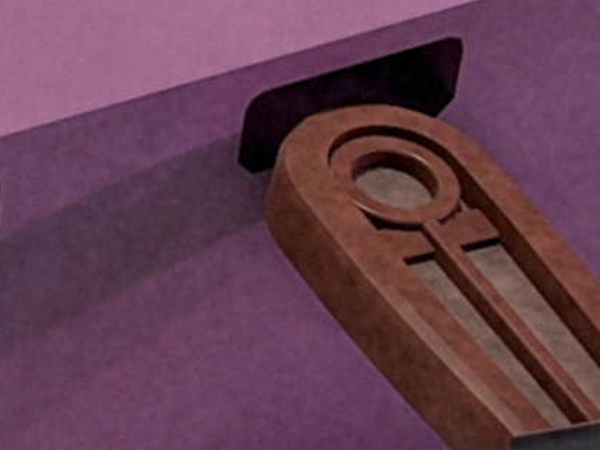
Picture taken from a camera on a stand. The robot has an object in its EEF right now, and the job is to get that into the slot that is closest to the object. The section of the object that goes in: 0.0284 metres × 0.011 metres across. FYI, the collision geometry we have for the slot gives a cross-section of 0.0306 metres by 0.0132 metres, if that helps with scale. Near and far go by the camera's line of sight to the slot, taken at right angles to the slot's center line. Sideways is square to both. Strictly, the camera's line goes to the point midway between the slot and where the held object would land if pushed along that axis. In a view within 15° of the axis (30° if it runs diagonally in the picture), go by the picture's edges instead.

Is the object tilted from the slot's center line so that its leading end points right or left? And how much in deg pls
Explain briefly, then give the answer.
Leading end at (326, 132)
50 mm back along its center line: (555, 405)
If it were straight, that would be at (552, 408)
The difference has a component of 3.6 px right
At about 8.96 px/mm, that's 3.6 / 8.96 = 0.4 mm
Its tail end leans asin(0.4 / 50) = 0° that way
So: 0 deg
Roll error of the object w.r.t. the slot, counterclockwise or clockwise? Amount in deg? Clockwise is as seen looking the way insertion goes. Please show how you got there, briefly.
Across its leading end, its midline runs from (282, 141) to (368, 123)
Matched to the slot, that would run from (281, 146) to (369, 119)
So it's rolled about 7° clockwise
So: Clockwise, 7 deg
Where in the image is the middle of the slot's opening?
(351, 105)
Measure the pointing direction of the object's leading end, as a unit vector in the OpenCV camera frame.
[-0.52, -0.59, 0.61]
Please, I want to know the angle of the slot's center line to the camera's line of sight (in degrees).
53 deg
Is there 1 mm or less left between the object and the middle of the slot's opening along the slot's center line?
Yes
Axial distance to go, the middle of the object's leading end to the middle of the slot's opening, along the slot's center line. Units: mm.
0.2 mm
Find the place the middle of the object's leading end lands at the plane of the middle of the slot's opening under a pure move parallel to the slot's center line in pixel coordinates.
(325, 131)
